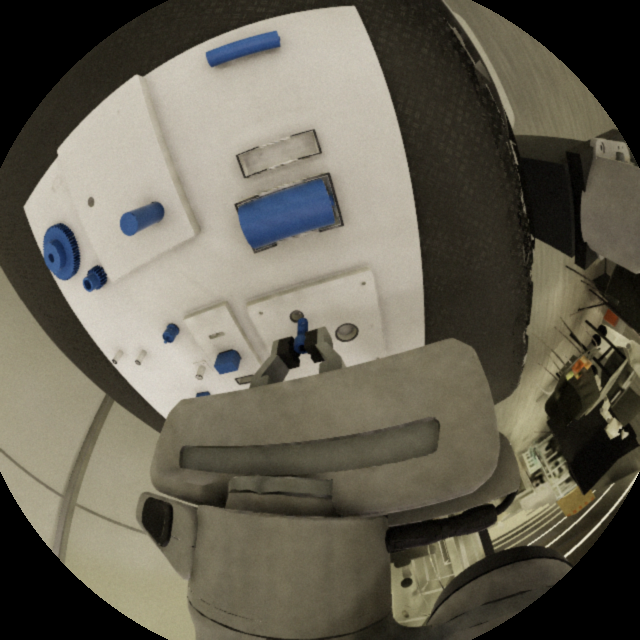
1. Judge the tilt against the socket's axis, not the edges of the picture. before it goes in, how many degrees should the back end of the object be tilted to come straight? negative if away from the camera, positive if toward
+8°
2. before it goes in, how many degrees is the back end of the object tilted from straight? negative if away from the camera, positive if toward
-8°
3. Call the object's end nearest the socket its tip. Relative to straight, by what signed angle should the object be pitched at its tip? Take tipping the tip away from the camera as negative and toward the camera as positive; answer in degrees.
-8°
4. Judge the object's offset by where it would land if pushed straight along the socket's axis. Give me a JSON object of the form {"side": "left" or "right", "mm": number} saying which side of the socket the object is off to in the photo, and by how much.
{"side": "right", "mm": 5}
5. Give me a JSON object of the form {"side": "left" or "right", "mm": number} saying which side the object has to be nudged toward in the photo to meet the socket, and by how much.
{"side": "left", "mm": 5}
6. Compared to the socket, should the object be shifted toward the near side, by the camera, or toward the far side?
Toward the far side, 6 mm.
